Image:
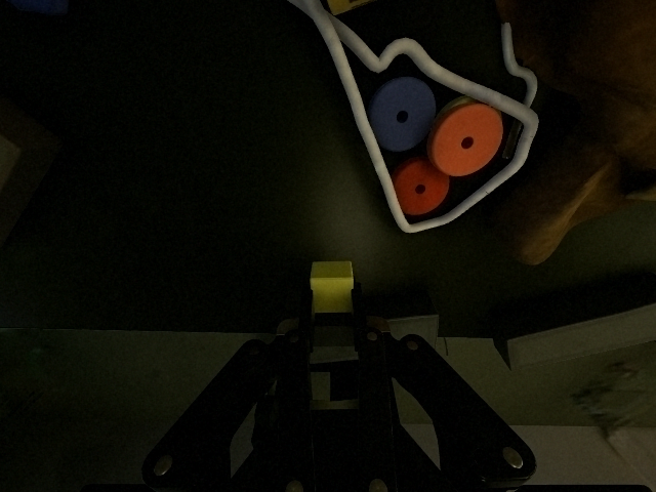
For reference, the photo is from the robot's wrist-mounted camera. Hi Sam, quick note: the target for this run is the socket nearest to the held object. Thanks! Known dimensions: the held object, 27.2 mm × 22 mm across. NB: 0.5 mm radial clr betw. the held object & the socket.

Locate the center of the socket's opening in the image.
[329, 301]

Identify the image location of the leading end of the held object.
[332, 302]

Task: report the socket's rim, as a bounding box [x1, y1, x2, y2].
[309, 290, 349, 313]

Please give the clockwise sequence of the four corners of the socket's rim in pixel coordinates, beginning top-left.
[311, 291], [347, 290], [349, 312], [309, 313]

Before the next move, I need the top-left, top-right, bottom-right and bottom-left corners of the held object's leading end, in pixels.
[314, 293], [351, 292], [353, 313], [312, 313]

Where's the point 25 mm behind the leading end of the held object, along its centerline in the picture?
[331, 272]

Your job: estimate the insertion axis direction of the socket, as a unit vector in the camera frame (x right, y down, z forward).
[0.04, 0.85, 0.53]

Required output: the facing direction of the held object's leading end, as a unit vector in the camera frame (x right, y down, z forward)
[0.04, 0.89, 0.44]

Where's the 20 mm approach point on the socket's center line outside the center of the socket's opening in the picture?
[328, 281]

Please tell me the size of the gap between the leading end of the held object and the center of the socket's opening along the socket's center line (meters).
0.007 m

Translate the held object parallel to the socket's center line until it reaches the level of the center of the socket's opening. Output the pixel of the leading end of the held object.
[333, 309]

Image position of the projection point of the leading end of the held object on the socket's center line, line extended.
[329, 295]

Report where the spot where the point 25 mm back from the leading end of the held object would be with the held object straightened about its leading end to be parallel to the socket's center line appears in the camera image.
[331, 275]

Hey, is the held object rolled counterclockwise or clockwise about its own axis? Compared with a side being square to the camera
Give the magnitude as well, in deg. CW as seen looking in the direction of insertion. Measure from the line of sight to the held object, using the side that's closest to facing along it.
clockwise, 2°

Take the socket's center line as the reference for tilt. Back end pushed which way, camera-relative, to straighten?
Toward the camera.

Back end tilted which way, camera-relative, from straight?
Away from the camera.

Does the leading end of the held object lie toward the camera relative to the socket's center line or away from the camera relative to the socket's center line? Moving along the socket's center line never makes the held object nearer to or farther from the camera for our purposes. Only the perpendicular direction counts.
toward

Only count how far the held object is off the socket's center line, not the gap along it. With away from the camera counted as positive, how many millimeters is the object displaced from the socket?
-8 mm
